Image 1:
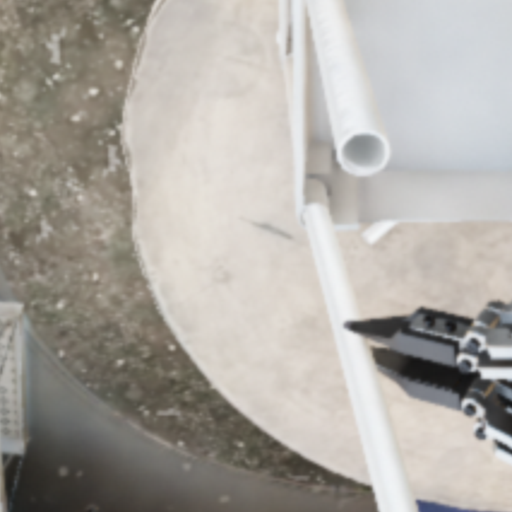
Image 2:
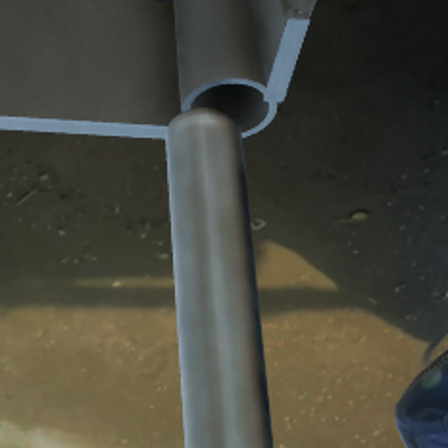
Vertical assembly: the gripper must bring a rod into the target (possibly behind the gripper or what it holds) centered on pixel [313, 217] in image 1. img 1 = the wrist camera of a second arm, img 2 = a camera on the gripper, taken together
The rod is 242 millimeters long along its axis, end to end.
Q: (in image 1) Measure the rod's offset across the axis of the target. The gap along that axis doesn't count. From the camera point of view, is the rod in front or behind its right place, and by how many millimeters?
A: In front, 5.5 mm

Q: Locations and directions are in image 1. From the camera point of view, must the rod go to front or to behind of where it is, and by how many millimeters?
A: To behind, 5.5 mm

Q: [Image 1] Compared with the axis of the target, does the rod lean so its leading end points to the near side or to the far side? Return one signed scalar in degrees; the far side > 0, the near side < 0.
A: 0

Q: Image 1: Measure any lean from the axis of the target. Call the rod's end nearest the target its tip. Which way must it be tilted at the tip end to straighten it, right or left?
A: right

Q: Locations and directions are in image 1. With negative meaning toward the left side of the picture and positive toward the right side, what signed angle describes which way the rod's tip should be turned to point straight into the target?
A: +4°

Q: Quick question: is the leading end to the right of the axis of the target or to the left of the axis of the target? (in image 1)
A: right

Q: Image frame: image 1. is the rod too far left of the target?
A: no

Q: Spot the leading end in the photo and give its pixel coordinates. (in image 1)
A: x=316, y=214

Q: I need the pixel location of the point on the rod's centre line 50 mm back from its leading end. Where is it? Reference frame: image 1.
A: x=329, y=261

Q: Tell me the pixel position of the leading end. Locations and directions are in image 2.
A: x=203, y=132

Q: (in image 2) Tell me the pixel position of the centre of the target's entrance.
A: x=229, y=110

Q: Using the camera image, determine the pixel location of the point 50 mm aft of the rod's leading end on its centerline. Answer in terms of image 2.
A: x=221, y=349

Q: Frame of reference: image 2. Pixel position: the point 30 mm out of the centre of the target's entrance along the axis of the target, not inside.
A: x=240, y=237

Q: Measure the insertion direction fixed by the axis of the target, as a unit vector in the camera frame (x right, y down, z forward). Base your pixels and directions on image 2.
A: [-0.04, -0.85, 0.53]

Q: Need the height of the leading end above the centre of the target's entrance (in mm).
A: 6.9 mm

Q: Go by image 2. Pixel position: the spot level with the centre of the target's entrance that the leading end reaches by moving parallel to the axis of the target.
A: x=201, y=104

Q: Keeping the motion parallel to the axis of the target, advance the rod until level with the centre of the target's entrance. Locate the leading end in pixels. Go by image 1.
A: x=315, y=208
